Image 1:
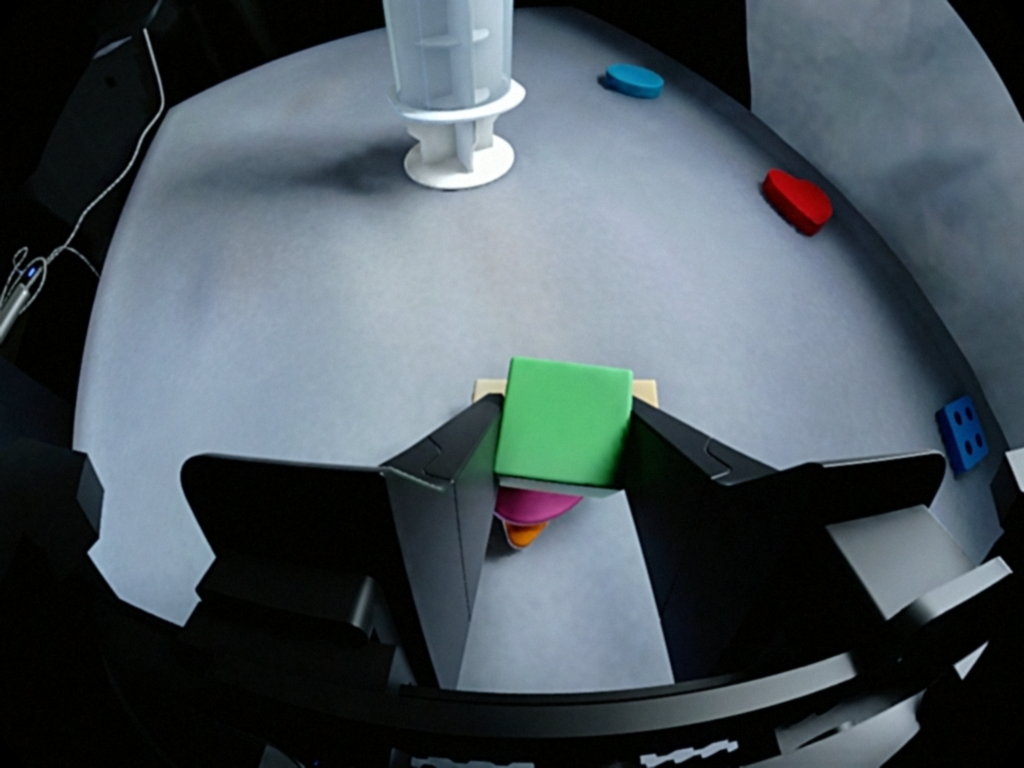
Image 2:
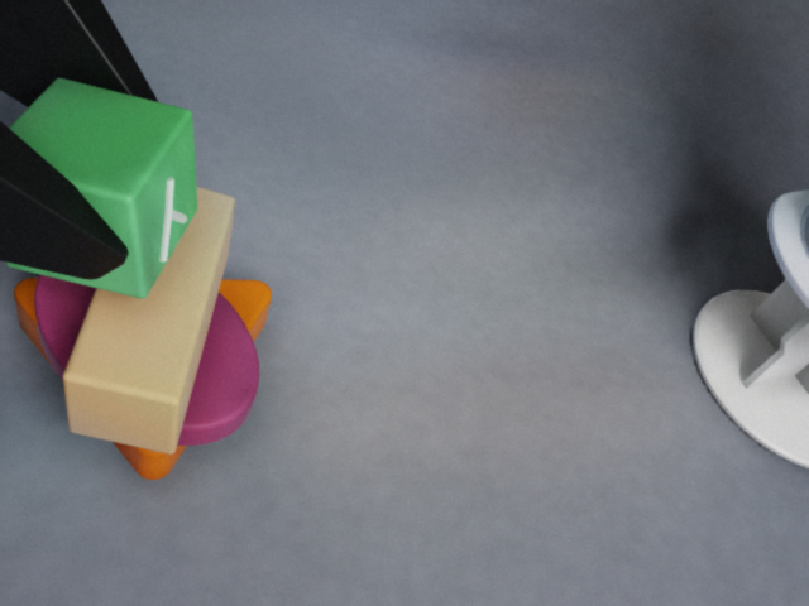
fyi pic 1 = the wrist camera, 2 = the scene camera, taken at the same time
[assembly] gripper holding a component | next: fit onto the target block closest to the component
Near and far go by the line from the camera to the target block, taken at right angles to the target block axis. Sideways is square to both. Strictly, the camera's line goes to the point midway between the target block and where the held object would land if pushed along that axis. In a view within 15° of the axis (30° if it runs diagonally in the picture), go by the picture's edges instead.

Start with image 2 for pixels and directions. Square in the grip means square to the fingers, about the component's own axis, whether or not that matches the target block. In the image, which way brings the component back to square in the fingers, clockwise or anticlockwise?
anticlockwise
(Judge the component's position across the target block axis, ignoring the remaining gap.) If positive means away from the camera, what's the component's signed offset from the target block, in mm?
+6 mm
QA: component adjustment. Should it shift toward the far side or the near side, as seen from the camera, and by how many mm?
Near side, 6 mm
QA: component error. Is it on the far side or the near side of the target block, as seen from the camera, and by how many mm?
Far side, 6 mm
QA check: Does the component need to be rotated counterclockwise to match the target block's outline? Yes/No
Yes
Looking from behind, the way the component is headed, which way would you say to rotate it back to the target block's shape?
Counterclockwise.
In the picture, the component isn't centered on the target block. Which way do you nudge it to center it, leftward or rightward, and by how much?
Rightward, 10 mm
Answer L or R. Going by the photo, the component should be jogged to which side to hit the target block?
R
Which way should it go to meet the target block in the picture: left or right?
Right
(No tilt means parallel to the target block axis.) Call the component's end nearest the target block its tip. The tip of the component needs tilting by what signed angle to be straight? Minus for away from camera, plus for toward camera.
-5°
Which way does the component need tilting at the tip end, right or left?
Left
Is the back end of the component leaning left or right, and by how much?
Left, 6°
